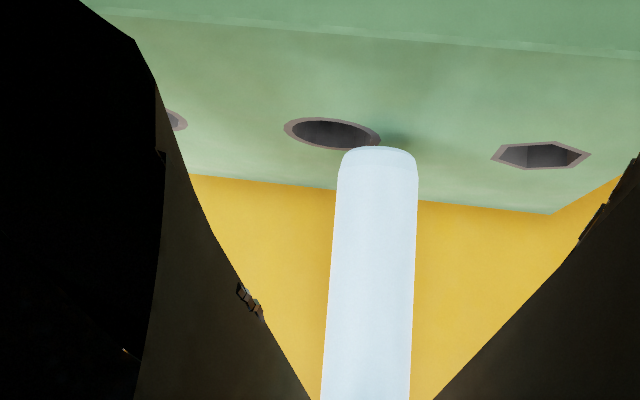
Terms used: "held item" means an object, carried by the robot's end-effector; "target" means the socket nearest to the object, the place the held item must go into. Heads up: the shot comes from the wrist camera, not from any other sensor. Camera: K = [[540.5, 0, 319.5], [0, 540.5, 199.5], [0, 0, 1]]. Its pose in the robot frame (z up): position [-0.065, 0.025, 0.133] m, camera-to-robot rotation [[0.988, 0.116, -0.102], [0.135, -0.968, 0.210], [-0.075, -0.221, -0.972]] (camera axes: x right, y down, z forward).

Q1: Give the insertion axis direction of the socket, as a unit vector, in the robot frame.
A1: [0.00, 1.00, 0.00]
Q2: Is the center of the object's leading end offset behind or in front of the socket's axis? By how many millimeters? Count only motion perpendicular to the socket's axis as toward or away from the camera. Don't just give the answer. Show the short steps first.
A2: Leading end at (379, 155), socket at (331, 135)
Gap along the axis ≈ 3.7 mm
Pushed straight in, it lands at (381, 135)
Its miss has a component of 6.1 px toward the viewer
Scale that way ≈ 1.92 px/mm
Offset = 6.1 / 1.92 = 3.2 mm
Final answer: in front, 3.2 mm
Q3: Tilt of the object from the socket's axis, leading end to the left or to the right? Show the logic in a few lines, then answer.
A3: Leading end at (379, 155)
30 mm back along its center line: (368, 337)
If it were straight, that would be at (358, 335)
The difference has a component of 10.2 px to the right
At about 6.35 px/mm, that's 10.2 / 6.35 = 1.6 mm
Its back end leans asin(1.6 / 30) = 3° that way, so its leading end points to the left
Final answer: left
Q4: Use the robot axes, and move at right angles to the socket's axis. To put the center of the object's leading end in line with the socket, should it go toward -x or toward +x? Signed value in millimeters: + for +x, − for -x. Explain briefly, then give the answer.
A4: Move to the right ≈ -8.6 mm, along [1.00, 0.00, -0.05]
Move away from the viewer ≈ 3.2 mm, along [-0.05, 0.00, -1.00]
x: -8.6 × 1.0 + 3.2 × -0.05 = -8.8 mm
Final answer: -8.8
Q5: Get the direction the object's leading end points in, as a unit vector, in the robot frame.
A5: [-0.05, 1.00, 0.01]
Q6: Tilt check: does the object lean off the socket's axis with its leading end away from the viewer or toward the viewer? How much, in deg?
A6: 0°
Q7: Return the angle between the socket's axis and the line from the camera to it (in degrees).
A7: 71°
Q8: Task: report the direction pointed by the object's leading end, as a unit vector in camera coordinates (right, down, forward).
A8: [0.08, -0.97, 0.21]
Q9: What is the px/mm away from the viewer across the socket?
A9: 1.9
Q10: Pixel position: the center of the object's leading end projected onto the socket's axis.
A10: (329, 154)
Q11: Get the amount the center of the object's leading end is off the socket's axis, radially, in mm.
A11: 9.2 mm
